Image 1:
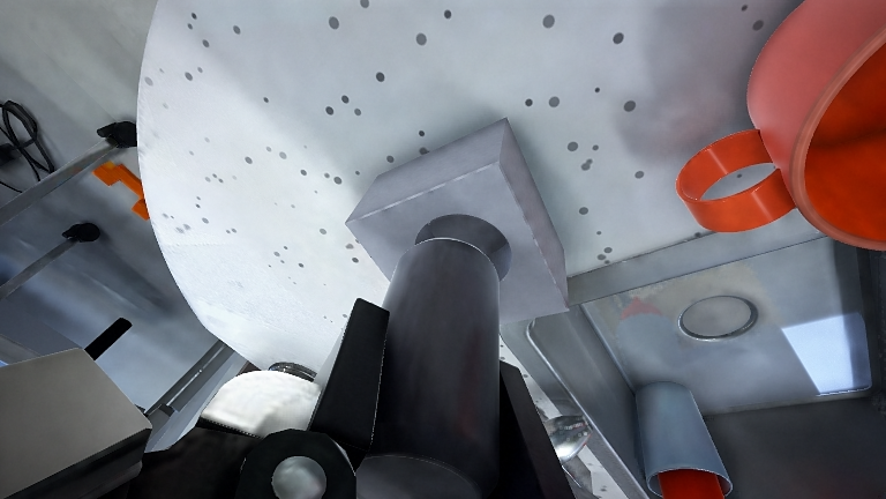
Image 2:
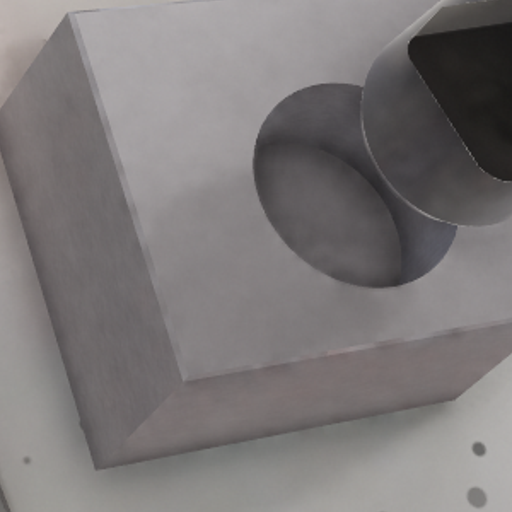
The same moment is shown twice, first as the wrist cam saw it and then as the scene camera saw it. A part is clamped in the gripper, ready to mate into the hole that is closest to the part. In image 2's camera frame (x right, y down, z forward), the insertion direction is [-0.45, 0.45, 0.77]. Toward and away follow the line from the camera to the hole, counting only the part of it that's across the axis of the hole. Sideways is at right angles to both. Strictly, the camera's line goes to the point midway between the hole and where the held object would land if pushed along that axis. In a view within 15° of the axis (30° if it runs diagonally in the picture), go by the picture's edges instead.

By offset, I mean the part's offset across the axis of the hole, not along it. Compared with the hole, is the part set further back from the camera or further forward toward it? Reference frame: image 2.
Further back

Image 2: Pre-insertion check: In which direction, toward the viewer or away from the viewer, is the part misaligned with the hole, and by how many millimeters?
Away from the viewer, 4.2 mm

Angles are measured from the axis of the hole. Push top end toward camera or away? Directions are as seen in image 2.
away

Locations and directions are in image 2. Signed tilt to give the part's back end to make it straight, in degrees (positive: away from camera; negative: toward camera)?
+2°

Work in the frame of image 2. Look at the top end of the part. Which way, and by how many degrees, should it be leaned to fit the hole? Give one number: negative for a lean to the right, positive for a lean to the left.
+5°

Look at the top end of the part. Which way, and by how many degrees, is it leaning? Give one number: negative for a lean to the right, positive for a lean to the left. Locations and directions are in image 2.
-5°
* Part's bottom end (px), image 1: (447, 273)
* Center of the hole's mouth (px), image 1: (462, 255)
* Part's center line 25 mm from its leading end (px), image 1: (435, 344)
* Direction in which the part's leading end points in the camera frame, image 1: [0.12, -0.57, 0.81]
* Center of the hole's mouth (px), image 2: (358, 183)
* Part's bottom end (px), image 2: (441, 137)
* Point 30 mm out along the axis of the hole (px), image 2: (456, 82)
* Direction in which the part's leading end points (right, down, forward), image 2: [-0.49, 0.37, 0.79]
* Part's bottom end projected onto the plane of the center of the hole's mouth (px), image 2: (394, 184)
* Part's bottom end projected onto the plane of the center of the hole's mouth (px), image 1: (456, 241)

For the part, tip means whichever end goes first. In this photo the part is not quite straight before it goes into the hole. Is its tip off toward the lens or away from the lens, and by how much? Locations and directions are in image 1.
Away from the lens, 4°

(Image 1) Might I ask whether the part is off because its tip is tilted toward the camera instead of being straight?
No
